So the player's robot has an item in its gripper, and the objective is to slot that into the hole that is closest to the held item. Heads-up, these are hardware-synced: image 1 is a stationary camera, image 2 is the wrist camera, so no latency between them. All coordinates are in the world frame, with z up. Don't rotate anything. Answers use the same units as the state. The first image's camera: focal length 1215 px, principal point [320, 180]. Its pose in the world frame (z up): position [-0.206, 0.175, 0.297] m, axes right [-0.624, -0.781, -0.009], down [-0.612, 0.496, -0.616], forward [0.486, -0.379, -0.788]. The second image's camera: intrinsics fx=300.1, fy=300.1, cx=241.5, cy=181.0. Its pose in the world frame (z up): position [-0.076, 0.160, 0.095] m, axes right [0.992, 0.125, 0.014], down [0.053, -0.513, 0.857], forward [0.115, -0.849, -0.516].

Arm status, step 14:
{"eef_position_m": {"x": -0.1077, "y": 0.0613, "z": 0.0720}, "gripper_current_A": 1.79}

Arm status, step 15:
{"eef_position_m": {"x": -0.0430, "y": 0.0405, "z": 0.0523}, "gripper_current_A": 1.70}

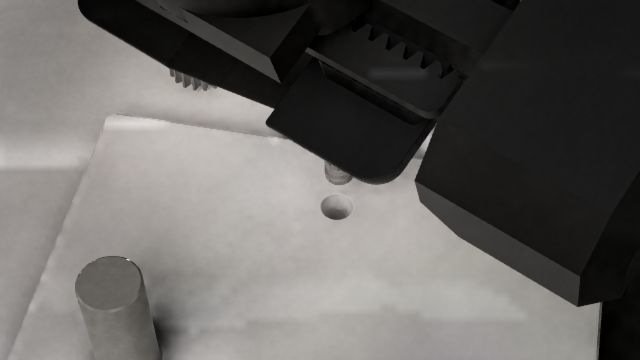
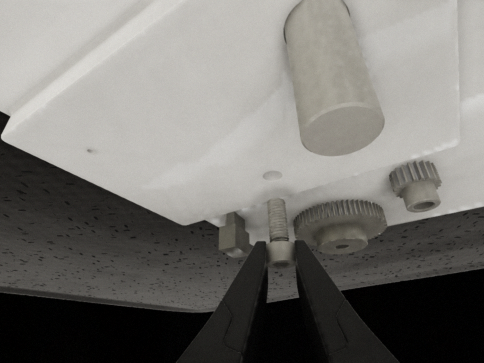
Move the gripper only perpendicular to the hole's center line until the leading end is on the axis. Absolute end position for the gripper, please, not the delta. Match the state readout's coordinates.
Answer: {"x": -0.0441, "y": 0.0422, "z": 0.0523}
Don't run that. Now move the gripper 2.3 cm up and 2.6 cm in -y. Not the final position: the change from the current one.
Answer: {"x": 0.0000, "y": -0.0260, "z": 0.0230}
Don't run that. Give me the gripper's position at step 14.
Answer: {"x": -0.1077, "y": 0.0613, "z": 0.0720}
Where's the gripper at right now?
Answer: {"x": -0.0430, "y": 0.0405, "z": 0.0523}
